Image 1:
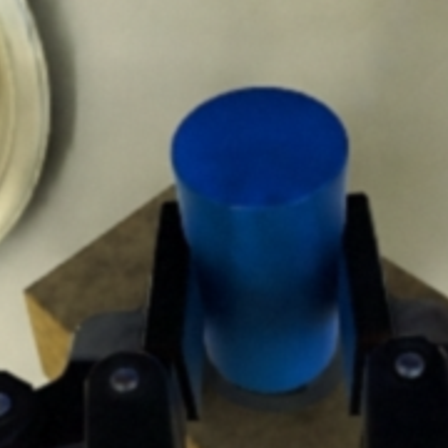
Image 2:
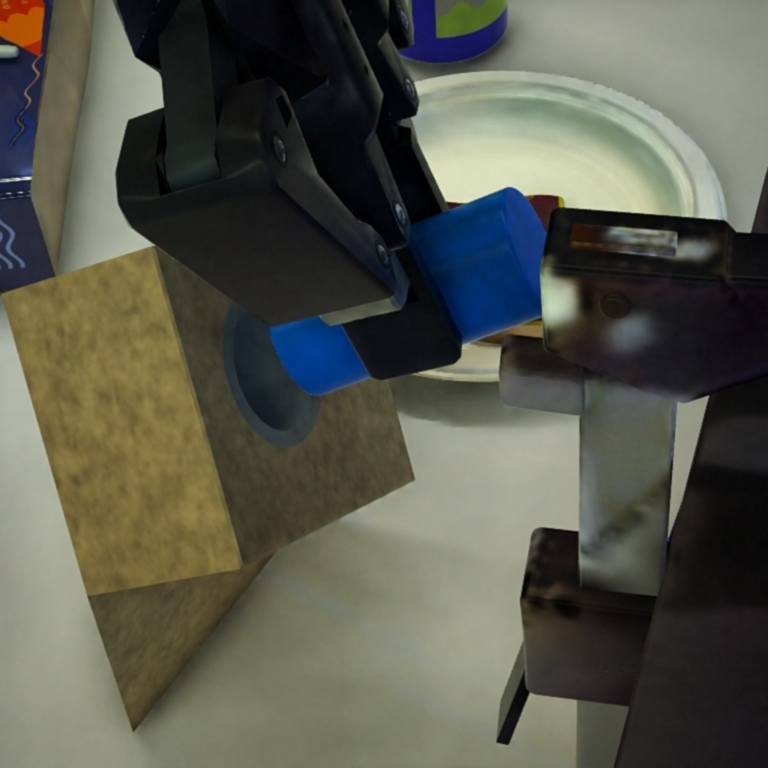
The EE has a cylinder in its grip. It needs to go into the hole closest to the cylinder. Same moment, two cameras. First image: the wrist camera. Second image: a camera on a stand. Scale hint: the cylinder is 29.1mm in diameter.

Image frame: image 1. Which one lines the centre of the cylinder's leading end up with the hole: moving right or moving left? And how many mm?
Right, 0.1 mm

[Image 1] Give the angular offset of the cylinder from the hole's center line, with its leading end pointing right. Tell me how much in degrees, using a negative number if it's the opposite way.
9

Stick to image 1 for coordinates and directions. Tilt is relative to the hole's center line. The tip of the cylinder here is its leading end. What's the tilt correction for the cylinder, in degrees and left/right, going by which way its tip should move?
9° left

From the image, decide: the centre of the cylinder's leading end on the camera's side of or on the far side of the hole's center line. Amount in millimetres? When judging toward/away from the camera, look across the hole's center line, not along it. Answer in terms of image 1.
Camera's side, 5.7 mm

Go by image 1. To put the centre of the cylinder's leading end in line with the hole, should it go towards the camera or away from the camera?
Away
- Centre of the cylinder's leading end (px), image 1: (271, 336)
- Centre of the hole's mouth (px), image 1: (270, 338)
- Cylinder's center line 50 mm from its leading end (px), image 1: (260, 183)
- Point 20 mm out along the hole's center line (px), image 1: (282, 292)
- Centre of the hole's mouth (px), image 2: (273, 365)
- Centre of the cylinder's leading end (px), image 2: (298, 337)
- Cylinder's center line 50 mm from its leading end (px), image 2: (492, 264)
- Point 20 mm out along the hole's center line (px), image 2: (344, 347)
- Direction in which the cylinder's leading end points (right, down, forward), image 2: [-0.87, 0.31, 0.39]
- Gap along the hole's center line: 10.4 mm
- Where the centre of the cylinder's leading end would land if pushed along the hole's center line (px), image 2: (262, 346)
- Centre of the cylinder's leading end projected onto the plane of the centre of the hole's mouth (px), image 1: (265, 358)

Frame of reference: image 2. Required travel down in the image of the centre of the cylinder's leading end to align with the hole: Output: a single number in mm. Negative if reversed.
5.0

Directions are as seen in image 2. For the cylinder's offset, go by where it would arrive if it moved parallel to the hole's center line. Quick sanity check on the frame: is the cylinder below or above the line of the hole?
Above
